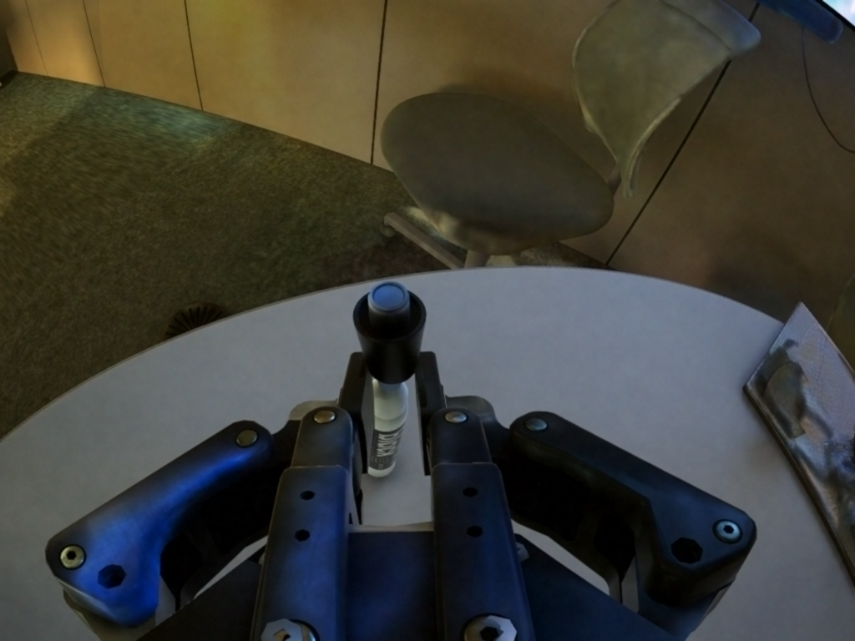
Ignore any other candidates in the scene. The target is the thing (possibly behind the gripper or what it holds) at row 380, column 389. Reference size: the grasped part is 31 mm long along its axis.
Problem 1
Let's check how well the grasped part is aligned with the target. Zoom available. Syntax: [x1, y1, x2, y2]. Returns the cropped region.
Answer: [330, 280, 490, 440]
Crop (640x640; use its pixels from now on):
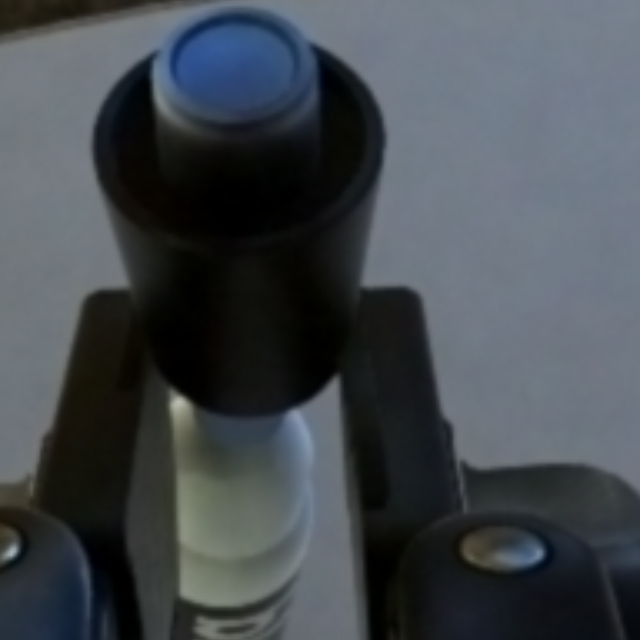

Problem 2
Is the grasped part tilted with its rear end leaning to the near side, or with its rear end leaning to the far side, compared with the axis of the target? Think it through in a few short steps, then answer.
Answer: If it were straight, the grasped part would be seen about 28° from end-on
It's seen about 33° from end-on
Its rear end leans 33 - 28 = 5° to the far side, so its bottom points to the near side
So: Far side

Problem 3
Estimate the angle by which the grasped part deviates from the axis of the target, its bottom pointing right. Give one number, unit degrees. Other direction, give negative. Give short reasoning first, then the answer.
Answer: Bottom at (249, 334)
30 mm back along its center line: (234, 67)
If it were straight, that would be at (283, 106)
The difference has a component of 54.4 px left
At about 16.37 px/mm, that's 54.4 / 16.37 = 3.3 mm
Its rear end leans asin(3.3 / 30) = 6° that way, so its bottom points right
So: 6

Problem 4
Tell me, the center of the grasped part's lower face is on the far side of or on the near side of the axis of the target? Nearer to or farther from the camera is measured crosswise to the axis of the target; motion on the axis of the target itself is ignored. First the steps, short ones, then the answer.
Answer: Bottom at (249, 334), target at (239, 404)
Gap along the axis ≈ 16.9 mm
Pushed straight on, it lands at (236, 426)
Its miss has a component of 21.8 px to the near side
Scale that way ≈ 10.75 px/mm
Offset = 21.8 / 10.75 = 2.0 mm
So: Near side

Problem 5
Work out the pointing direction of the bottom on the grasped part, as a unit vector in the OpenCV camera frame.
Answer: [-0.03, 0.63, 0.78]
